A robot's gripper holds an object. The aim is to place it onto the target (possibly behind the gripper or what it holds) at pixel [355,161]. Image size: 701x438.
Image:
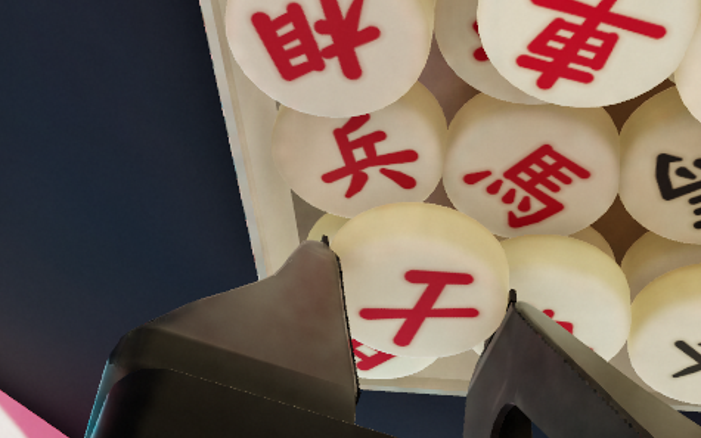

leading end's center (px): (418, 259)
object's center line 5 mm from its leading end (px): (415, 285)
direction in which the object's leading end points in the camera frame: [0.13, -0.71, 0.69]
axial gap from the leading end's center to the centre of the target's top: 10.5 mm
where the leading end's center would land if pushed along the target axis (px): (425, 210)
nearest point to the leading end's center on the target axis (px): (344, 210)
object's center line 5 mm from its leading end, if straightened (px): (414, 284)
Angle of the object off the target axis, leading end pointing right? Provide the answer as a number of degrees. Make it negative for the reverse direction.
-1
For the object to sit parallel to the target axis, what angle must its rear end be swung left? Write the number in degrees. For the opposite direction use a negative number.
1
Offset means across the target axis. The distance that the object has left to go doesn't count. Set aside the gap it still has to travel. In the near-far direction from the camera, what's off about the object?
It's too far from the camera.
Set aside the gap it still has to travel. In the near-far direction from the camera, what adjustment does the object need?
Move it nearer the camera.
